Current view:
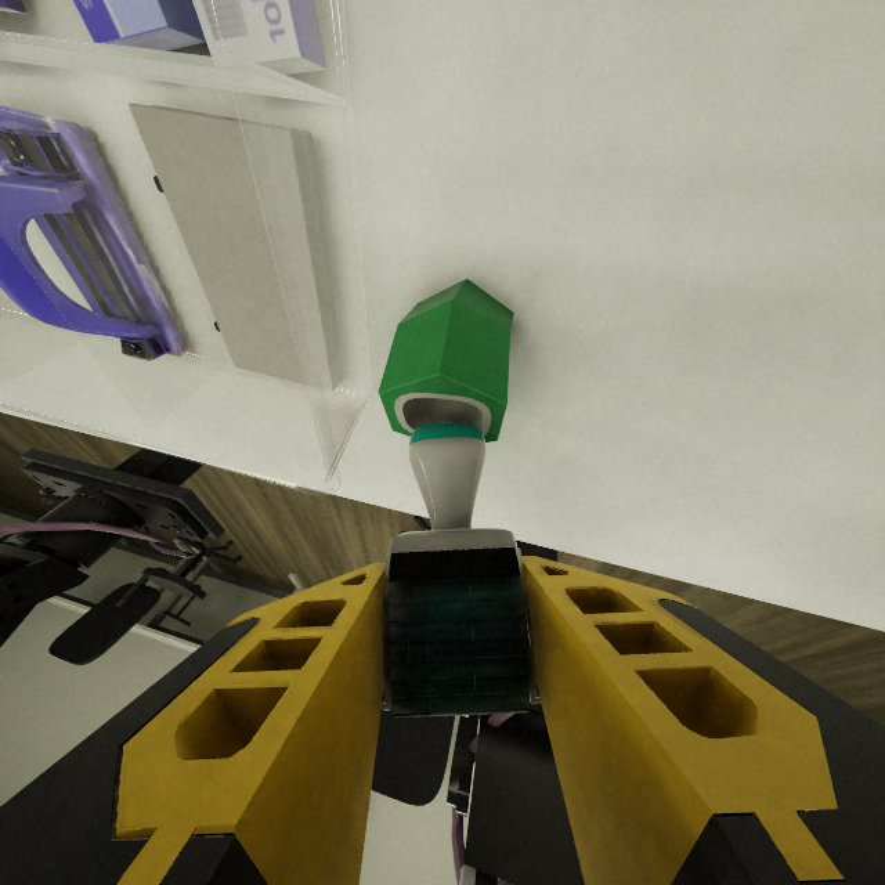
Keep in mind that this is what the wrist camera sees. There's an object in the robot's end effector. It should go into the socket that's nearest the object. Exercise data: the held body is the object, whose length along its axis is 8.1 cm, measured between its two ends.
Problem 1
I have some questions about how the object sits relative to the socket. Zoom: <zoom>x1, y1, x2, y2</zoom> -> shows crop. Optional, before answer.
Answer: <zoom>220, 350, 650, 780</zoom>
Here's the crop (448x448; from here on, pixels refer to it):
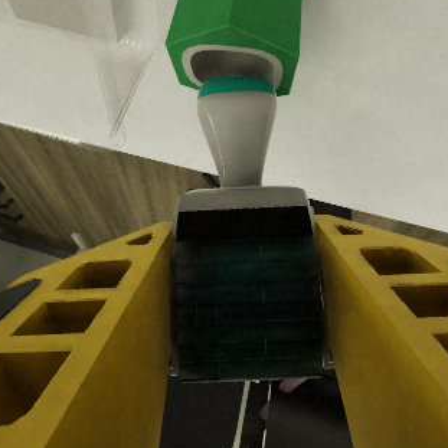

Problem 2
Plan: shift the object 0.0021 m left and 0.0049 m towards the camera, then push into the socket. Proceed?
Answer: No. Tilt the object's rear end 10° left, pivoting on its leading end. Then make that move, and slide it straight in.

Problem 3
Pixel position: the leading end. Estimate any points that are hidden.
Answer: [235, 85]

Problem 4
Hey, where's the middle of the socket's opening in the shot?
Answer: [232, 72]

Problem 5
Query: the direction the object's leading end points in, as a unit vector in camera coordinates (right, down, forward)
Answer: [-0.04, -0.88, 0.48]

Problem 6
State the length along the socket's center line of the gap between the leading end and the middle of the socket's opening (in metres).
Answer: 0.0022

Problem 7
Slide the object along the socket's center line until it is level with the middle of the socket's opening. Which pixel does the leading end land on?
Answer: [236, 80]
